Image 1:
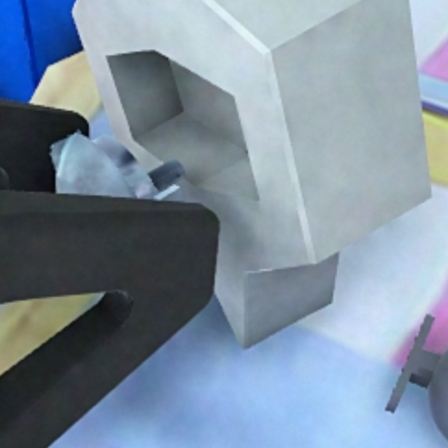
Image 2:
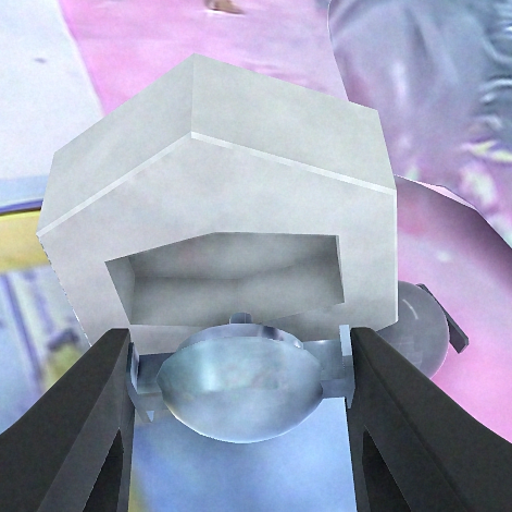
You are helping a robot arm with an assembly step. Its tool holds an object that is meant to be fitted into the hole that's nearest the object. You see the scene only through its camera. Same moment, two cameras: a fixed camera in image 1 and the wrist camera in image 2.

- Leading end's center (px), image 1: [179, 168]
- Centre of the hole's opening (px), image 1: [175, 121]
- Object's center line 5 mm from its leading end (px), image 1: [150, 185]
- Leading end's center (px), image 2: [241, 318]
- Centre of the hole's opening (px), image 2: [228, 282]
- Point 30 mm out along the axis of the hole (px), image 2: [230, 473]
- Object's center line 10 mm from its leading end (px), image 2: [241, 376]
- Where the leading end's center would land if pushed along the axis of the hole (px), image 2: [241, 308]
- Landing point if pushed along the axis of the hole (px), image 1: [190, 161]

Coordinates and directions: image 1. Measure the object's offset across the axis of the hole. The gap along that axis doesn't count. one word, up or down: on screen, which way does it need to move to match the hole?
up

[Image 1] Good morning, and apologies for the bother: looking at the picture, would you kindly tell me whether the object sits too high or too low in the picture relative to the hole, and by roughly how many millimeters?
Too low, by 6.2 mm

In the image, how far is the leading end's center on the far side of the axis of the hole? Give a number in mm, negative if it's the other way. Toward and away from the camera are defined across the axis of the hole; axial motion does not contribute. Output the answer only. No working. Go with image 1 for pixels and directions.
2.2

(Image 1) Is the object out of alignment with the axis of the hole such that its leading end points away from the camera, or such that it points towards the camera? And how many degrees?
2° towards

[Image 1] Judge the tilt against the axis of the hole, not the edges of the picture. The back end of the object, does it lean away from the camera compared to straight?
Yes

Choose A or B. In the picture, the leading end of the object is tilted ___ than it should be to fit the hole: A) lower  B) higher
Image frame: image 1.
B

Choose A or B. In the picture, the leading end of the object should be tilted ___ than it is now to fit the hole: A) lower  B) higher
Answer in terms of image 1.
A

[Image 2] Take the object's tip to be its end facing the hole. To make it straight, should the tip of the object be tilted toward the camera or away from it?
The tip should be tilted 3° away from the camera.
